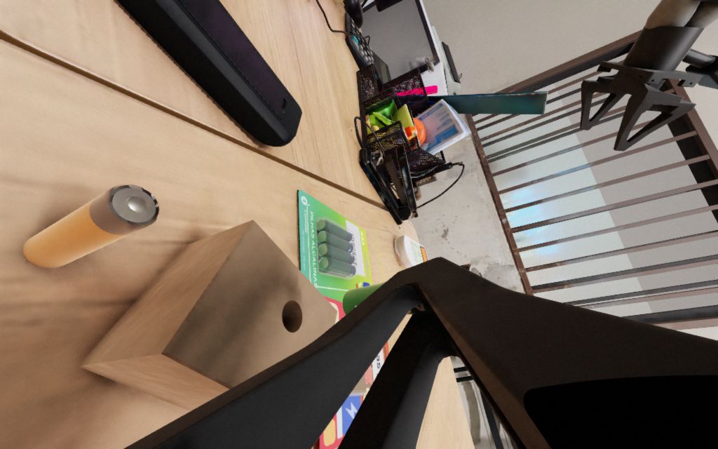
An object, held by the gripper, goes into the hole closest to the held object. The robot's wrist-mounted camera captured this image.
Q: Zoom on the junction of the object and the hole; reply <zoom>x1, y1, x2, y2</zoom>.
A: <zoom>250, 240, 380, 370</zoom>
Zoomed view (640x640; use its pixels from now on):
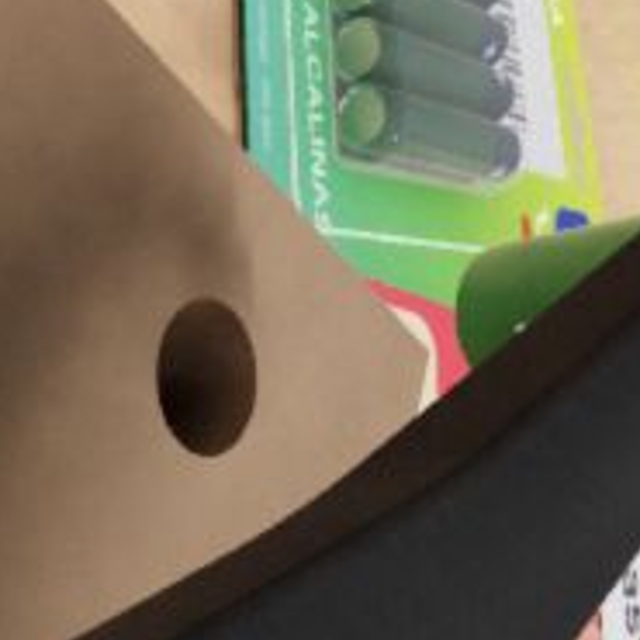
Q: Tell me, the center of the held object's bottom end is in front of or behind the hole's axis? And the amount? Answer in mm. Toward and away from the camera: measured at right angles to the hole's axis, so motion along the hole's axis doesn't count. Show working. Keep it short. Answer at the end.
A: Leading end at (503, 320), hole at (209, 375)
Gap along the axis ≈ 26.3 mm
Pushed straight in, it lands at (207, 374)
Its miss has a component of 1.5 px toward the viewer
Scale that way ≈ 8.53 px/mm
Offset = 1.5 / 8.53 = 0.2 mm
Final answer: In front, 0.2 mm
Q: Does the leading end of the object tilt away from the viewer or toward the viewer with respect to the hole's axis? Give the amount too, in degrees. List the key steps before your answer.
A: If it were straight, the object would be seen about 63° from end-on
It's seen about 45° from end-on
Its tail end leans 63 - 45 = 18° toward the viewer, so its leading end points away from the viewer
Final answer: Away, 18°
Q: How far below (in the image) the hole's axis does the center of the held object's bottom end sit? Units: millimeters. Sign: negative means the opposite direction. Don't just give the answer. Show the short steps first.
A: Leading end at (503, 320), hole at (209, 375)
Gap along the axis ≈ 26.3 mm
Pushed straight in, it lands at (207, 374)
Its miss has a component of 2.1 px toward the top of the picture
Scale that way ≈ 13.43 px/mm
Offset = 2.1 / 13.43 = 0.2 mm
Final answer: -0.2
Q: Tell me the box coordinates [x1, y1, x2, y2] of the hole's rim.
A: [156, 298, 256, 456]
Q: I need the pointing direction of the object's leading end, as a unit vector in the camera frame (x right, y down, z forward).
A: [-0.72, 0.31, 0.62]
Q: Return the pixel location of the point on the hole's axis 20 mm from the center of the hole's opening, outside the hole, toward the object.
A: (428, 336)
